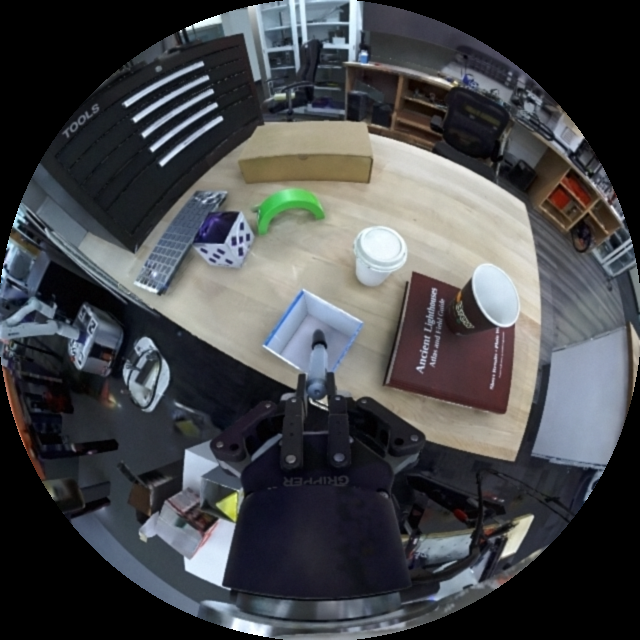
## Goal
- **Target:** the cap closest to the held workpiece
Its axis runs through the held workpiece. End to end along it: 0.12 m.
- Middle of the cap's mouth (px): (319, 346)
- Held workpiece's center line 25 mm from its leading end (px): (319, 355)
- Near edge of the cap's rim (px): (319, 341)
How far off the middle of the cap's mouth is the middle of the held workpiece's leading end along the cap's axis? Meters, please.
Hard to tell at this size: about 0.001 to 0.033 m. A closer look would help.
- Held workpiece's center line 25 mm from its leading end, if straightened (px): (320, 358)
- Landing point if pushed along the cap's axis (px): (319, 346)
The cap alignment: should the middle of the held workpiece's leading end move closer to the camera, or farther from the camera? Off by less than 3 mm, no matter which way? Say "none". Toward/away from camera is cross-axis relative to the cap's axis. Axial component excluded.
none
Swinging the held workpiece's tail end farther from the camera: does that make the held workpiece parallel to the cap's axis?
Yes
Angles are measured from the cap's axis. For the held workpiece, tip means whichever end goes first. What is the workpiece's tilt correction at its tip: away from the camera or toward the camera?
The tip needs 10° toward the camera.
